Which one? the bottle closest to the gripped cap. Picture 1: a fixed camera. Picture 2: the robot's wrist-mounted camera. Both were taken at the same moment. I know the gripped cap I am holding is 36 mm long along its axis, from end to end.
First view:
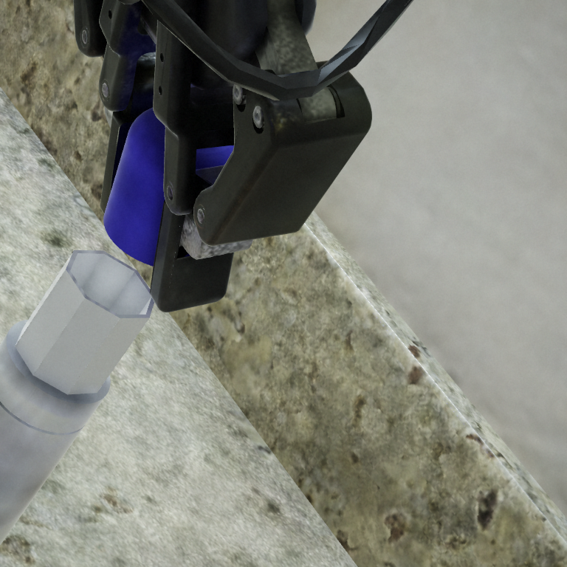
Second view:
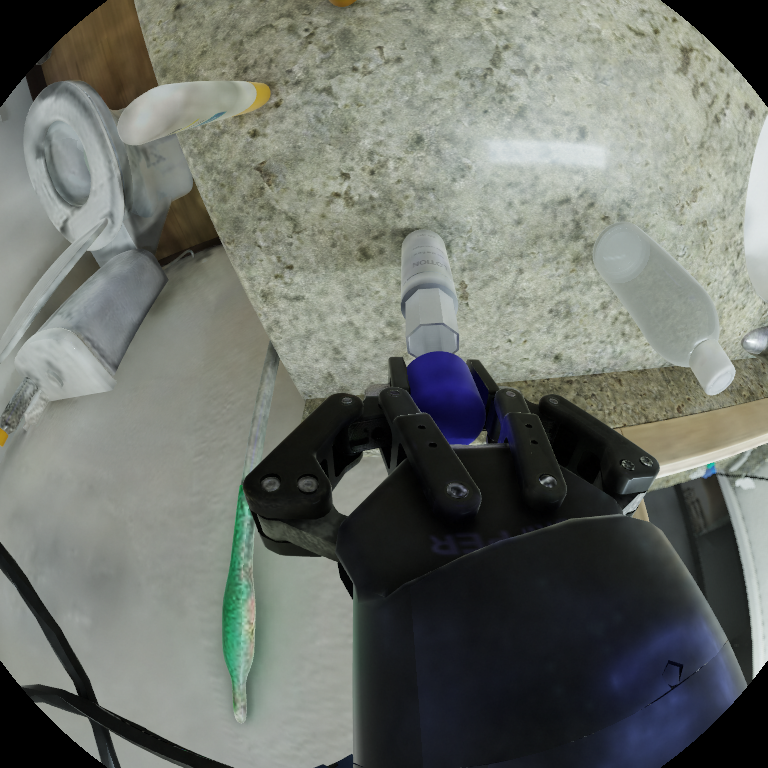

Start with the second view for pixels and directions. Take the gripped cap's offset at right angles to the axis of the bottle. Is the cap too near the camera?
No
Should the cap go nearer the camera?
Yes
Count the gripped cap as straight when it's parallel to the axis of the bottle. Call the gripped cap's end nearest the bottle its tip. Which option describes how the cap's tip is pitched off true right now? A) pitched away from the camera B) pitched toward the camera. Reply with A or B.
A
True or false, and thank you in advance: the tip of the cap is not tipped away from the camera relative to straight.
False
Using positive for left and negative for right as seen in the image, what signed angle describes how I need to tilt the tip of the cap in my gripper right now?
-6.1°
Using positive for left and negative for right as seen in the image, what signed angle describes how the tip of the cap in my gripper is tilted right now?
6.1°
